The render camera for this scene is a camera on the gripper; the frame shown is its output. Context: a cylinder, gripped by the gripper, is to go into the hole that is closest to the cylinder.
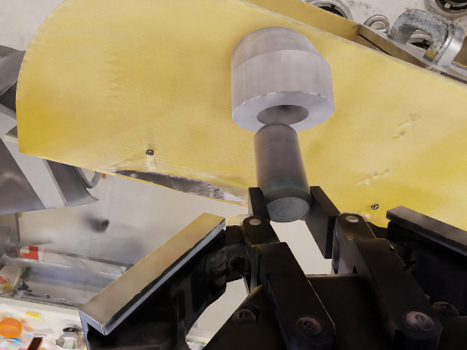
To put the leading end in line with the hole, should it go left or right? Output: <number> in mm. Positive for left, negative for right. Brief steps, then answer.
Leading end at (274, 136), hole at (282, 116)
Gap along the axis ≈ 13.0 mm
Pushed straight in, it lands at (273, 117)
Its miss has a component of 9.0 px left
Scale that way ≈ 1.63 px/mm
Offset = 9.0 / 1.63 = 5.5 mm
Answer: -5.5
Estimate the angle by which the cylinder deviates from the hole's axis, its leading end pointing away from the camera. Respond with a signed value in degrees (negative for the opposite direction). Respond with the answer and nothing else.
27
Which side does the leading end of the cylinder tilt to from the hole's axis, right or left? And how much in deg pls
left, 5 degrees
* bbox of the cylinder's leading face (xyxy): [254, 121, 294, 150]
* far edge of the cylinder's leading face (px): (276, 150)
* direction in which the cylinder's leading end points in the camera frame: [-0.03, -0.76, 0.65]
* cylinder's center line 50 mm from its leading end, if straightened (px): (278, 218)
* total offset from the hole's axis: 5.5 mm
